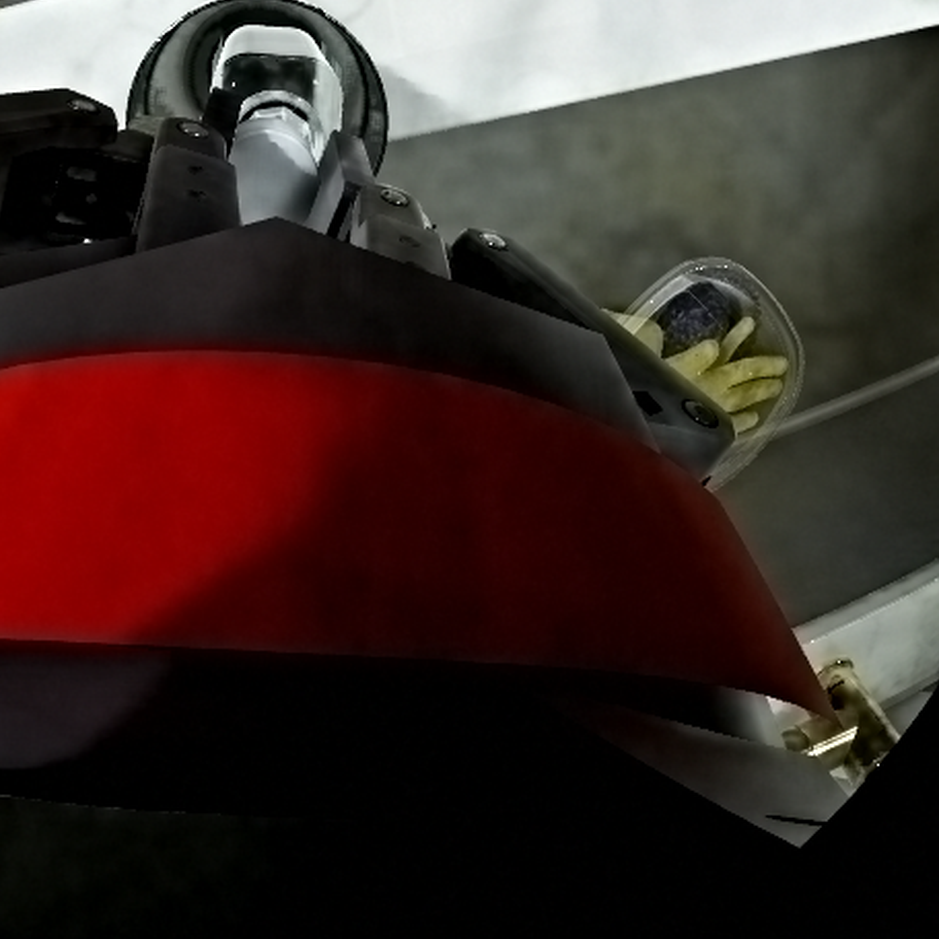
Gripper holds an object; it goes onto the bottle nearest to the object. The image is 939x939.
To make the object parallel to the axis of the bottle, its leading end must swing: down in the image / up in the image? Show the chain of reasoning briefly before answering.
Leading end at (263, 166)
10 mm back along its center line: (264, 176)
If it were straight, that would be at (264, 178)
The difference has a component of 1.8 px up in the image
At about 4.41 px/mm, that's 1.8 / 4.41 = 0.4 mm
Its tail end leans asin(0.4 / 10) = 2° that way, so its leading end points down in the image
Final answer: Up
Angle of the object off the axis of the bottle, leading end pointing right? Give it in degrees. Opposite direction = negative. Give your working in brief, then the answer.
Leading end at (263, 166)
10 mm back along its center line: (264, 176)
If it were straight, that would be at (264, 178)
The difference has a component of 0.1 px right
At about 4.59 px/mm, that's 0.1 / 4.59 = 0.0 mm
Its tail end leans asin(0.0 / 10) = 0° that way
Final answer: 0
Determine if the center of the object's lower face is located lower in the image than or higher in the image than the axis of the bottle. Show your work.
Leading end at (263, 166), bottle at (276, 152)
Gap along the axis ≈ 3.4 mm
Pushed straight on, it lands at (263, 162)
Its miss has a component of 10.3 px down in the image
Scale that way ≈ 4.15 px/mm
Offset = 10.3 / 4.15 = 2.5 mm
Final answer: Lower
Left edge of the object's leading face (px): (213, 166)
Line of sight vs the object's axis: 13°
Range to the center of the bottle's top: 19.5 cm
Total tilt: 2°
